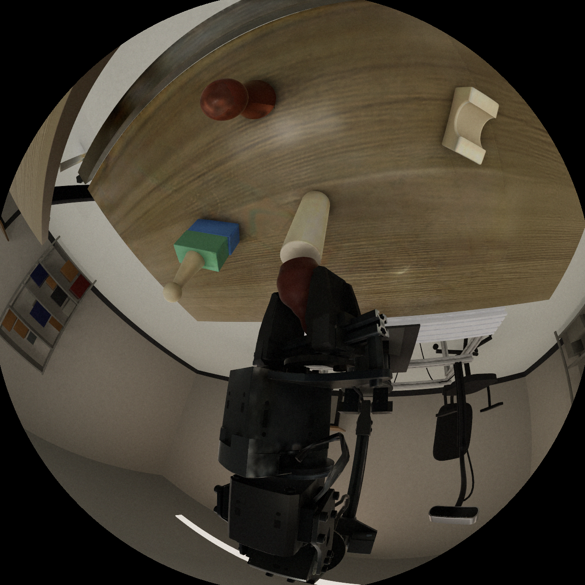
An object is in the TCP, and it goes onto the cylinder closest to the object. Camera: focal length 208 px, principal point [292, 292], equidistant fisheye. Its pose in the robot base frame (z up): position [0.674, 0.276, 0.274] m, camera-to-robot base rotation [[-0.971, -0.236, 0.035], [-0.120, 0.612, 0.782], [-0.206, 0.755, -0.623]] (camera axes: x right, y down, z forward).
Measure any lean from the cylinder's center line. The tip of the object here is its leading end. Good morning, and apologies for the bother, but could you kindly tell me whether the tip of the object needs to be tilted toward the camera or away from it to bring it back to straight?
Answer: Away

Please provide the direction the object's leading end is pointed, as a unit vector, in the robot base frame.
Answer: [0.39, -0.25, -0.89]

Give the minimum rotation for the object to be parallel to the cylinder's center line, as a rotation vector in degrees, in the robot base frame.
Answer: [15, 23, 0]

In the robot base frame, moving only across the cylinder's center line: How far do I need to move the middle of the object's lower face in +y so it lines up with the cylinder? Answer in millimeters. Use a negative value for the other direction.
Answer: -0.3

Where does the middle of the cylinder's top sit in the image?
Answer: [300, 258]

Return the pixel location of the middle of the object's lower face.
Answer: [298, 267]

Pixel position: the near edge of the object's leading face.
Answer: [303, 256]

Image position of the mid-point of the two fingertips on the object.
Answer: [307, 285]

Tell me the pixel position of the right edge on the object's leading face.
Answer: [316, 265]

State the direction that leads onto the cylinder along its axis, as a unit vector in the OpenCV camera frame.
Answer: [0.21, -0.75, 0.62]

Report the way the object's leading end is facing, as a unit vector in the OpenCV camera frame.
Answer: [-0.16, -0.91, 0.37]

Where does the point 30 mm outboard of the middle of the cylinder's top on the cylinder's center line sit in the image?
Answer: [291, 291]

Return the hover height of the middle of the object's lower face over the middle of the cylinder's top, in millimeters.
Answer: 8.4 mm

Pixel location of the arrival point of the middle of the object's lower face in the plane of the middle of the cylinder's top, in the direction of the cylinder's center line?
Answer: [300, 259]

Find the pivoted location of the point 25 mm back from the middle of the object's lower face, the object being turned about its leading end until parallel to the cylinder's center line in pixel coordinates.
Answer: [290, 295]
